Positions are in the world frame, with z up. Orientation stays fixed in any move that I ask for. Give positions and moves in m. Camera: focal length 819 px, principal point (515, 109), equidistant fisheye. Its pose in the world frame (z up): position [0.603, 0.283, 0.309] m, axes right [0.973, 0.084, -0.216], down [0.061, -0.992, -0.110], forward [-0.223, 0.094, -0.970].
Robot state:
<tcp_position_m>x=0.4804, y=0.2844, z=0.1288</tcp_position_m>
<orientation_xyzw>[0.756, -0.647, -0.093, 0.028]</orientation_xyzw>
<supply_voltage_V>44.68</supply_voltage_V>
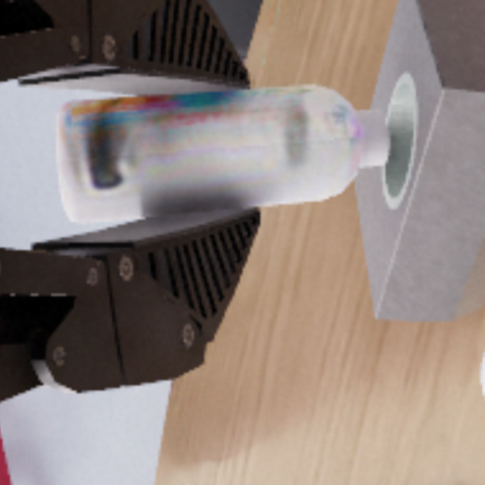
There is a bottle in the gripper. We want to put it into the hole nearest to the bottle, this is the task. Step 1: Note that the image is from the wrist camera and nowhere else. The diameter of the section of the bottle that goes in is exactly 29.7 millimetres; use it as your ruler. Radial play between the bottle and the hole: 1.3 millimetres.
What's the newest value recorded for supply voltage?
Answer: 44.68 V
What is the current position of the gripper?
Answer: x=0.4804, y=0.2844, z=0.1288
